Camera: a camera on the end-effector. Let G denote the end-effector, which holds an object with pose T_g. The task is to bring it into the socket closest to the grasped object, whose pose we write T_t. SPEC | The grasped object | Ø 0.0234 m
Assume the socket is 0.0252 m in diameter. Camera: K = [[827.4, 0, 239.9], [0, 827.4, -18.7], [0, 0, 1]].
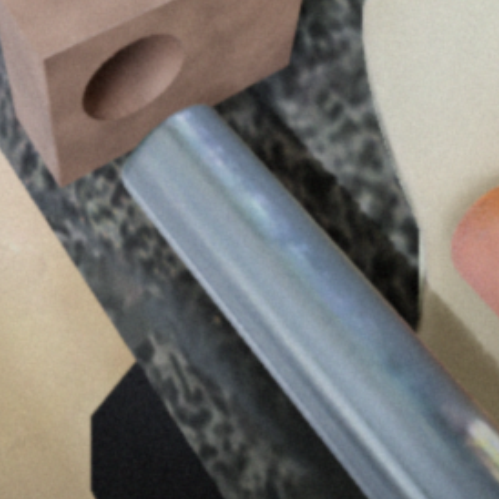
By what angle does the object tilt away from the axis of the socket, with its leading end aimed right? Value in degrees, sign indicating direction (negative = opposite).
-3
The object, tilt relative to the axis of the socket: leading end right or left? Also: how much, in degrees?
left, 3 deg
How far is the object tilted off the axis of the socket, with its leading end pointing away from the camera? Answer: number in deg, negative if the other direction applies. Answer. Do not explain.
-4
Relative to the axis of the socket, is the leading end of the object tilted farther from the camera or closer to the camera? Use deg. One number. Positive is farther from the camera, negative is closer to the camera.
-4
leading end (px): (168, 145)
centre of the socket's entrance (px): (135, 78)
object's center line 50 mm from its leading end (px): (338, 348)
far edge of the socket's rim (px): (151, 101)
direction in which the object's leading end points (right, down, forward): [-0.64, -0.63, 0.45]
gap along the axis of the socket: 17.3 mm
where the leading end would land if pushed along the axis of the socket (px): (124, 85)
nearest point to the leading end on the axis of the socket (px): (178, 136)
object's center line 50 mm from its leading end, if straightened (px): (324, 358)
